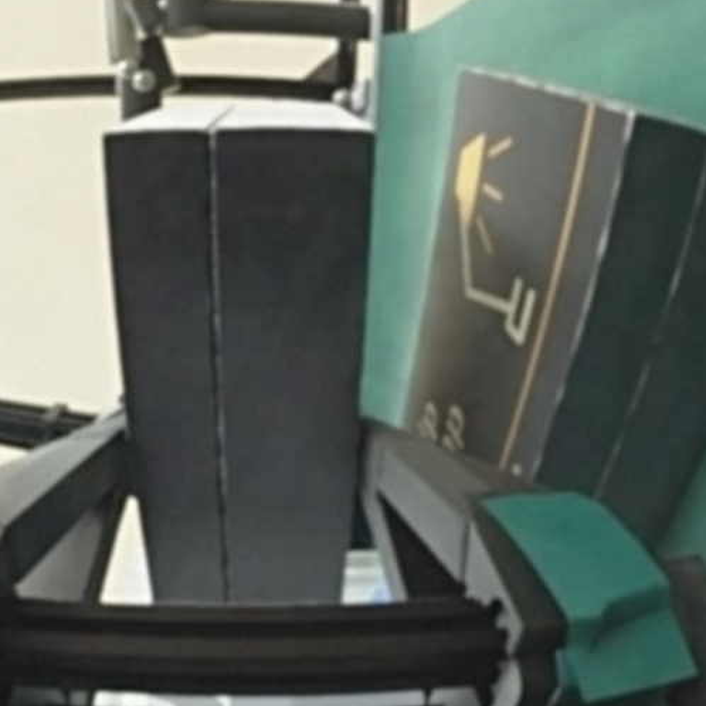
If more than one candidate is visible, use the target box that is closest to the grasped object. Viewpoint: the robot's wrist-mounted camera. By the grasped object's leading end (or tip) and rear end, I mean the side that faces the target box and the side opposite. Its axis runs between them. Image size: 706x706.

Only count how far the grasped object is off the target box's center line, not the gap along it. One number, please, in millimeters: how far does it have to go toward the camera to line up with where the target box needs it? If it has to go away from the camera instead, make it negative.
+19.6 mm

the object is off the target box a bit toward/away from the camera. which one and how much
away, 19.6 mm

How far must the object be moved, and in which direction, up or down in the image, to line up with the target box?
6.6 mm up

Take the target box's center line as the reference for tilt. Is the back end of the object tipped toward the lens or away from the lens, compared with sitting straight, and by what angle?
Away from the lens, 6°
